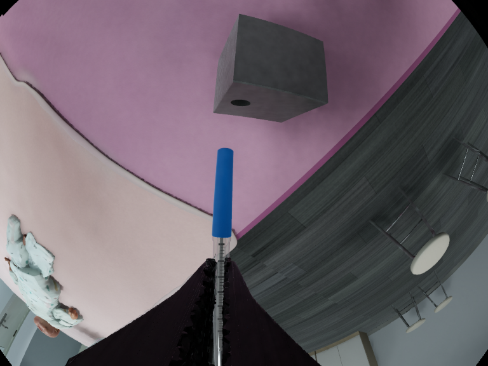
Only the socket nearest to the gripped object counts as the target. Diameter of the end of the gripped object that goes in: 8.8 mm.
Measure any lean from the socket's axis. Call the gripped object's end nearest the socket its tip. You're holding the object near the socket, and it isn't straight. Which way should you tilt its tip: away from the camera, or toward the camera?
toward
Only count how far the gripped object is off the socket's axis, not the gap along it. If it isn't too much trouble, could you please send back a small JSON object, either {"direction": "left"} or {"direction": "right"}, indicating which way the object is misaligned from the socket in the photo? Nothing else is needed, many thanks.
{"direction": "left"}
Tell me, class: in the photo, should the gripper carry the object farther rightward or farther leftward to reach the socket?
It should carry it farther rightward.
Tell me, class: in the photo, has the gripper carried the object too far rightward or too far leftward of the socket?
It has carried it too far leftward.
